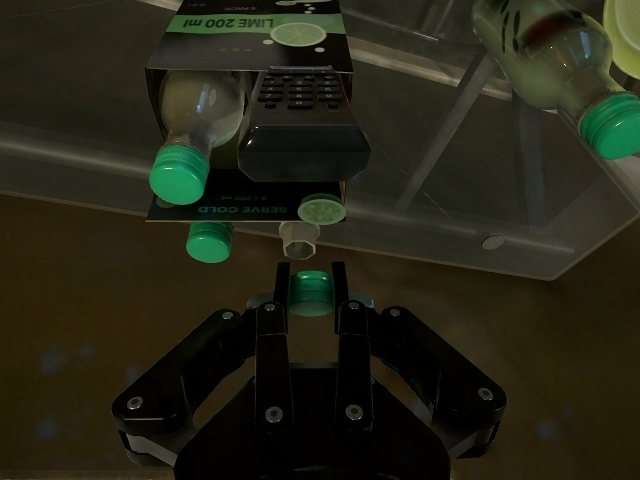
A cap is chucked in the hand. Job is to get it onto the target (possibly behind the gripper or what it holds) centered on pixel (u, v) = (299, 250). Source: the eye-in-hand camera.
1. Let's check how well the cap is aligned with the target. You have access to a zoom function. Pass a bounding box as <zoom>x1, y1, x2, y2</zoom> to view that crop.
<zoom>260, 220, 390, 350</zoom>
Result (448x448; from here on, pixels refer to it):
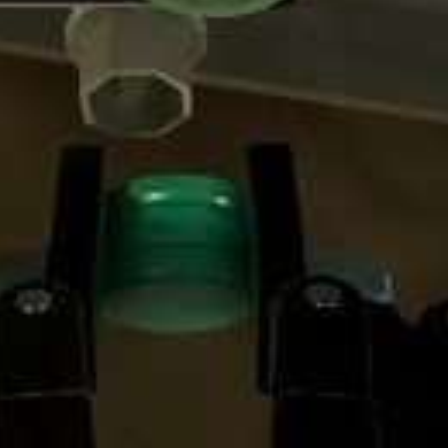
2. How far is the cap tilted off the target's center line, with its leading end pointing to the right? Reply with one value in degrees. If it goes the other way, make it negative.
0.4
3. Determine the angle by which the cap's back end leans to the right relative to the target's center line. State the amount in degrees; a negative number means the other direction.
-0.4
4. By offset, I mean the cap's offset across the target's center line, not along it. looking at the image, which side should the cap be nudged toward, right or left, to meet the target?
left
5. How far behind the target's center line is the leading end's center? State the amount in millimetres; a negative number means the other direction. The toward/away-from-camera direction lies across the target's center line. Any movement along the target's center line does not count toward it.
-3.8
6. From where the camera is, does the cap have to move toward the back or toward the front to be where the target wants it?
back
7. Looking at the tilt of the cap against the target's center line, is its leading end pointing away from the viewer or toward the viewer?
toward
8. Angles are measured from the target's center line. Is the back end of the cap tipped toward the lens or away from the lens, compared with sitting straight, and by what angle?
Away from the lens, 8.2°
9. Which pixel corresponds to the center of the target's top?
[136, 104]
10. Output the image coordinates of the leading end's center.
[175, 208]
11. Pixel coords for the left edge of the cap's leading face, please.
[95, 209]
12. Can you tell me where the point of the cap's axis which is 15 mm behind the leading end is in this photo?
[176, 297]
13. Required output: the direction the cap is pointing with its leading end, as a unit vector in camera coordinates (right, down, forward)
[-0.02, -0.85, 0.52]
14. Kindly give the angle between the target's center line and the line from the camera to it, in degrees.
51.8 degrees
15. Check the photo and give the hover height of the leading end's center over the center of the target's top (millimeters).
24.4 mm
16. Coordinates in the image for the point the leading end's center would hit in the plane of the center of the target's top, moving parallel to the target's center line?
[173, 90]
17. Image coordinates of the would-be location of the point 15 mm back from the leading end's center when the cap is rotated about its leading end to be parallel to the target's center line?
[177, 290]
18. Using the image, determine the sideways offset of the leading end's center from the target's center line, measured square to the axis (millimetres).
7.5 mm
